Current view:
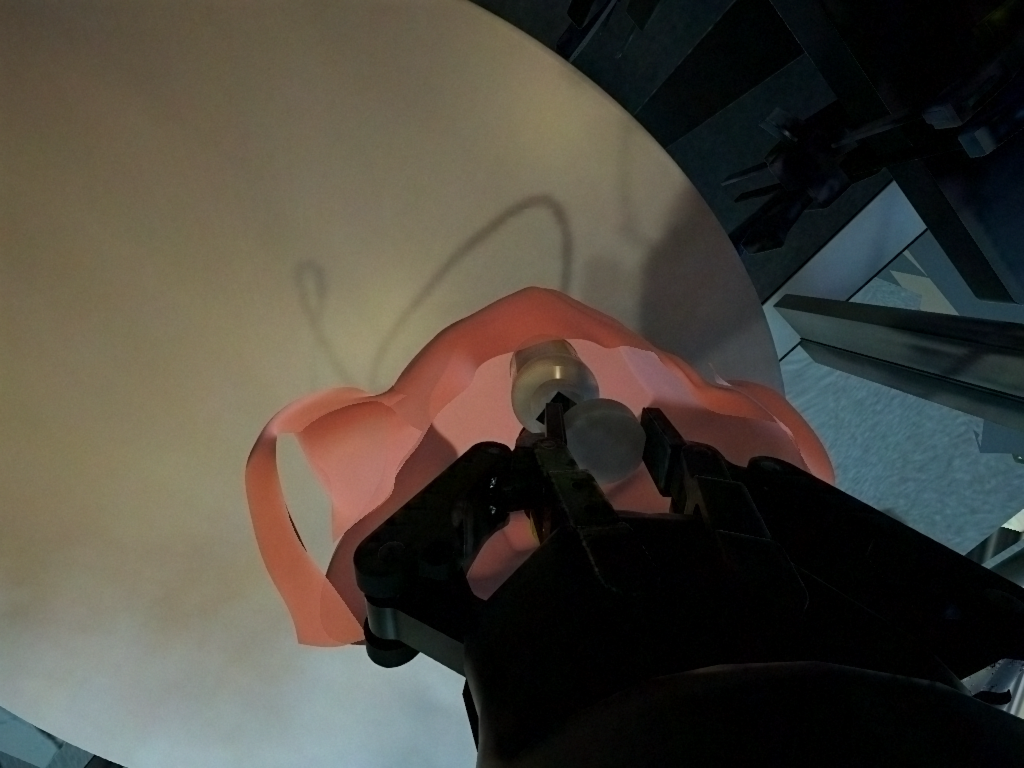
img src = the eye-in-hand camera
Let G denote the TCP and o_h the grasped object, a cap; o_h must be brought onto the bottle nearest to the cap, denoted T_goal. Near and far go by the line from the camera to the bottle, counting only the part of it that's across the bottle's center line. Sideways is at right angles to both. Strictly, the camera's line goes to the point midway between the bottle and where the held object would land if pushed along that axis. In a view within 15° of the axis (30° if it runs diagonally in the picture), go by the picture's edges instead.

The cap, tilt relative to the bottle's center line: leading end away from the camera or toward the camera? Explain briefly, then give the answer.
Leading end at [596, 435]
10 mm back along its center line: [601, 447]
If it were straight, that would be at [602, 445]
The difference has a component of 1.6 px away from the camera
At about 1.96 px/mm, that's 1.6 / 1.96 = 0.8 mm
Its back end leans asin(0.8 / 10) = 5° that way, so its leading end points toward the camera
Answer: toward
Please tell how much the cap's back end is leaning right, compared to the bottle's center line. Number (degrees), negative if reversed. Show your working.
Leading end at [596, 435]
10 mm back along its center line: [601, 447]
If it were straight, that would be at [602, 445]
The difference has a component of 1.4 px left
At about 2.3 px/mm, that's 1.4 / 2.3 = 0.6 mm
Its back end leans asin(0.6 / 10) = 3° that way, so its leading end points right
Answer: -3
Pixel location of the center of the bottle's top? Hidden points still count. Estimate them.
[561, 415]
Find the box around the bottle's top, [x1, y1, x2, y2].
[534, 390, 588, 439]
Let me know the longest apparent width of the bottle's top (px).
55
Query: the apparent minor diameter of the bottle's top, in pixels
49
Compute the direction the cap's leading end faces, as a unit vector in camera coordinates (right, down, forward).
[0.00, -0.43, 0.90]
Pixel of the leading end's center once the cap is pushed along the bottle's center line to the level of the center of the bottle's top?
[581, 406]
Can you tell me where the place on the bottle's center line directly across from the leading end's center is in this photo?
[572, 446]
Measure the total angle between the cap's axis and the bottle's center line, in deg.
6
